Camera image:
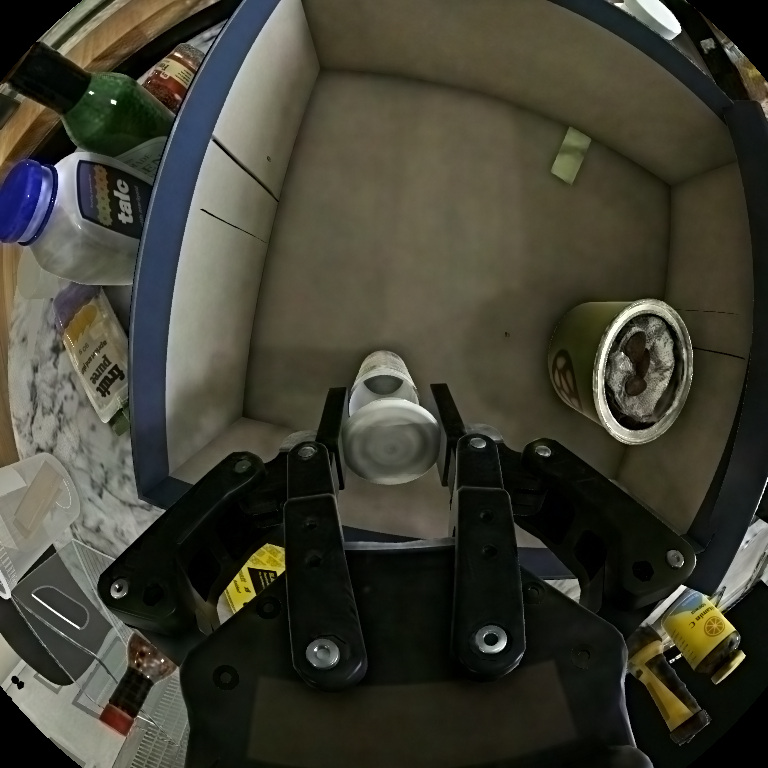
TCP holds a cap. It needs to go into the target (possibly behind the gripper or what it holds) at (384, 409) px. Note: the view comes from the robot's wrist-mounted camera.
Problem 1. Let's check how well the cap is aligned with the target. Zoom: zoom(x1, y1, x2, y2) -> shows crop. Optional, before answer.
zoom(330, 350, 470, 490)
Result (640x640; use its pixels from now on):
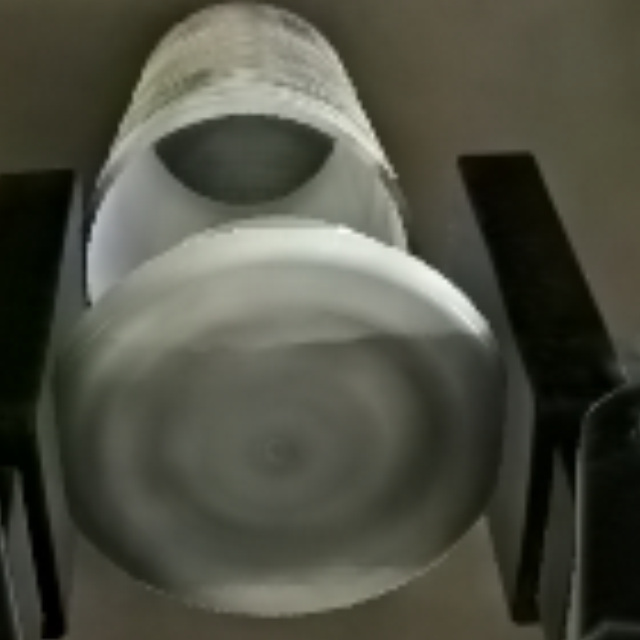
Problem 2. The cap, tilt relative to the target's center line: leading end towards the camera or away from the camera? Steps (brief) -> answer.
Leading end at (274, 366)
10 mm back along its center line: (279, 444)
If it were straight, that would be at (277, 413)
The difference has a component of 33.2 px away from the camera
At about 12.56 px/mm, that's 33.2 / 12.56 = 2.6 mm
Its back end leans asin(2.6 / 10) = 15° that way, so its leading end points towards the camera
Answer: towards
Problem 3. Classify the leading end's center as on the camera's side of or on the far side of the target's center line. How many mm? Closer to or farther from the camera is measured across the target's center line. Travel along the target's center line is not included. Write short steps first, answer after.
Leading end at (274, 366), target at (247, 272)
Gap along the axis ≈ 11.8 mm
Pushed straight in, it lands at (271, 320)
Its miss has a component of 48.9 px away from the camera
Scale that way ≈ 11.07 px/mm
Offset = 48.9 / 11.07 = 4.4 mm
Answer: far side, 4.4 mm
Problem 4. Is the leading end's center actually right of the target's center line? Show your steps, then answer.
Leading end at (274, 366), target at (247, 272)
Gap along the axis ≈ 11.8 mm
Pushed straight in, it lands at (271, 320)
Its miss has a component of 21.0 px right
Scale that way ≈ 11.61 px/mm
Offset = 21.0 / 11.61 = 1.8 mm
Answer: yes
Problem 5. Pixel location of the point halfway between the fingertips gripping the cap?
(266, 252)
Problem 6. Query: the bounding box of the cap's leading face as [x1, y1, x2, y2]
[102, 217, 445, 498]
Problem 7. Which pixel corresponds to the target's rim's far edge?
(255, 424)
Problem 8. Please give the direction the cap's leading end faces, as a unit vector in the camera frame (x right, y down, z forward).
[-0.03, -0.46, 0.89]
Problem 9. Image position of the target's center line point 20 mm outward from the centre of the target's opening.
(249, 349)
